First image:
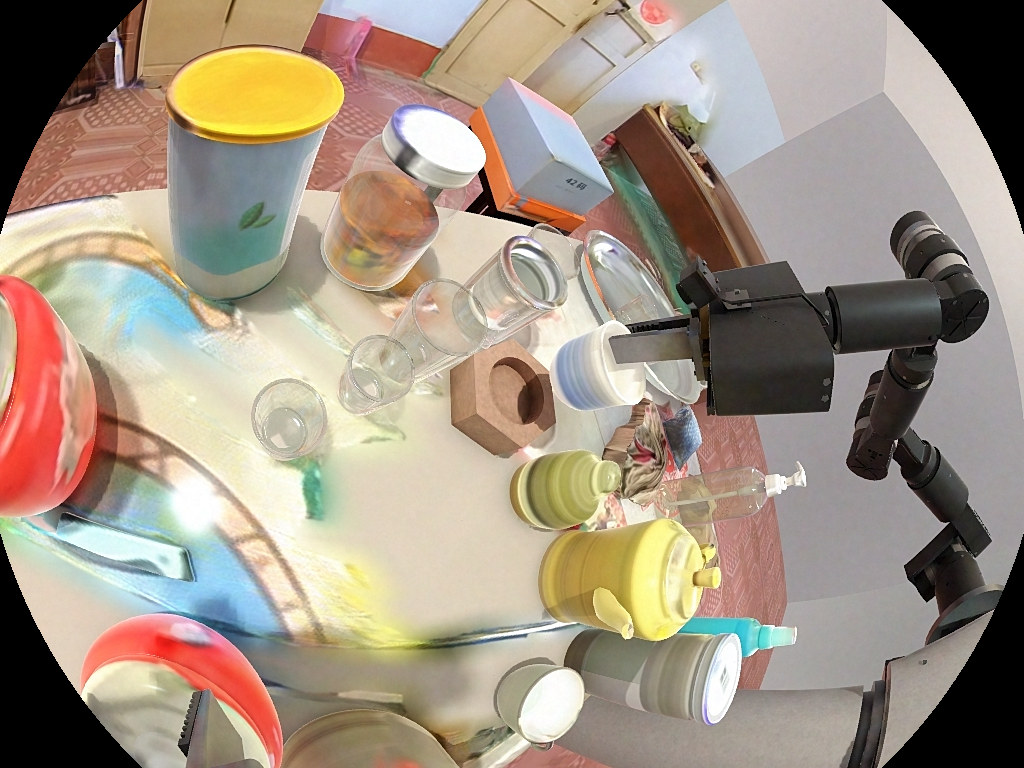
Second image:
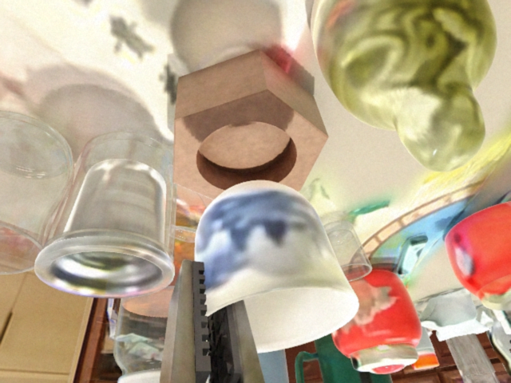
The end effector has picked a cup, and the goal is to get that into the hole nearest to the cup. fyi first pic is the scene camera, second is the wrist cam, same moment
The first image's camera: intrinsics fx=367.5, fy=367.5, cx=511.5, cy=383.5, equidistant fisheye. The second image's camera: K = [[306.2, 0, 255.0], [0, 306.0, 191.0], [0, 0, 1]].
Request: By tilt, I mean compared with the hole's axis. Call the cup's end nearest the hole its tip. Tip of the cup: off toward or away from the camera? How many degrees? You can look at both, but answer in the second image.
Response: Away, 5°
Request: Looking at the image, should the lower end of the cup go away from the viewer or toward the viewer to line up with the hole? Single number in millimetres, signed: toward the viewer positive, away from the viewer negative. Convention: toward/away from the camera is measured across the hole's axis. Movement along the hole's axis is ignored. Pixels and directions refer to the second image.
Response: -13.2
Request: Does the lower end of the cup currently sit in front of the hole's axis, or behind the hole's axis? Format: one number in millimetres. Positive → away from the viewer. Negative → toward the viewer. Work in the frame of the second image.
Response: -13.2
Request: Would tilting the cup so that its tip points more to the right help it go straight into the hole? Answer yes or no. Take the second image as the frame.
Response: yes
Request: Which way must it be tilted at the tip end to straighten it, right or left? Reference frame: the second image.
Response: right
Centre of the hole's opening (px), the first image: (517, 390)
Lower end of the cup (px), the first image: (565, 380)
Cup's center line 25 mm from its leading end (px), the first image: (590, 372)
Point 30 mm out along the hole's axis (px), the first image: (541, 379)
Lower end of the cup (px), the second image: (253, 208)
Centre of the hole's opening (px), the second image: (247, 161)
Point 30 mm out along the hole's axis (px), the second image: (251, 200)
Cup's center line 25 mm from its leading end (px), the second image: (261, 251)
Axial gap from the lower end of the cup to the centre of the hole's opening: 44.9 mm
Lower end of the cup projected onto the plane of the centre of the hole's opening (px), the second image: (246, 145)
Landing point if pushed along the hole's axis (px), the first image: (529, 395)
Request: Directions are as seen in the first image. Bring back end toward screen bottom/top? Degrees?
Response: Toward screen top, 5°
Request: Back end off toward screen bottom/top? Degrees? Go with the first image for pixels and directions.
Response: Toward screen bottom, 5°
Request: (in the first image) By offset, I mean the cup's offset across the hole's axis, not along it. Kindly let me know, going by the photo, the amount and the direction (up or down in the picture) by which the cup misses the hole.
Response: Down, 8.7 mm
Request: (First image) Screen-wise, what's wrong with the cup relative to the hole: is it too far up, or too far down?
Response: It's too far down on the screen.
